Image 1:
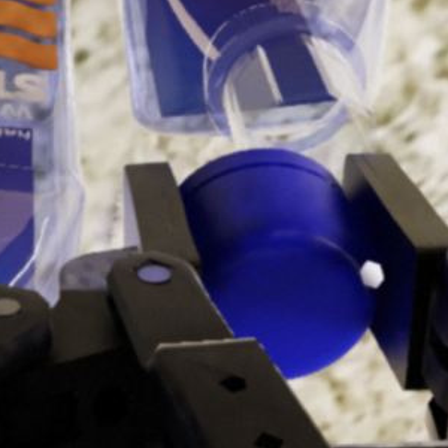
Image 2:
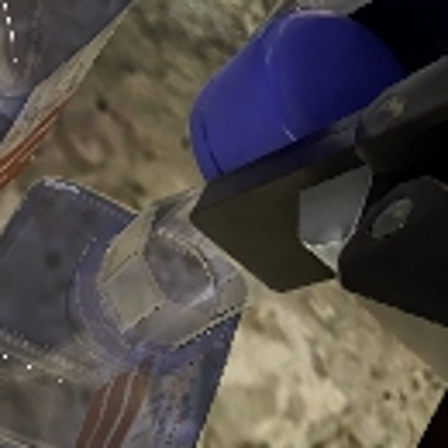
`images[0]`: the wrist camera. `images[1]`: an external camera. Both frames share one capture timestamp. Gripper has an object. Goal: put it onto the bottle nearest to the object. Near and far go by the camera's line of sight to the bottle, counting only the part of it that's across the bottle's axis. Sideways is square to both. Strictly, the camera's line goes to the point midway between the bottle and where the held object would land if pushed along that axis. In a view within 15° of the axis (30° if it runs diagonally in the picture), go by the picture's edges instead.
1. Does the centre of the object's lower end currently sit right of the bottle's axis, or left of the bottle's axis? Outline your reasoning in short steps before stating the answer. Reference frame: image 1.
Leading end at [253, 227], bottle at [309, 149]
Gap along the axis ≈ 19.4 mm
Pushed straight on, it lands at [235, 160]
Its miss has a component of 74.4 px left
Scale that way ≈ 5.56 px/mm
Offset = 74.4 / 5.56 = 13.4 mm
Answer: Left
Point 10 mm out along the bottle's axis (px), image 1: [322, 181]
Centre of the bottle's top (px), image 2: [205, 253]
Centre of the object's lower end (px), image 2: [274, 147]
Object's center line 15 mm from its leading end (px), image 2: [323, 109]
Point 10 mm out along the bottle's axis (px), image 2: [230, 234]
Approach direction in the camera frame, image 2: [-0.58, 0.40, 0.71]
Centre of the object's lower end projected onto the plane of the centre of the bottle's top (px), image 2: [224, 190]
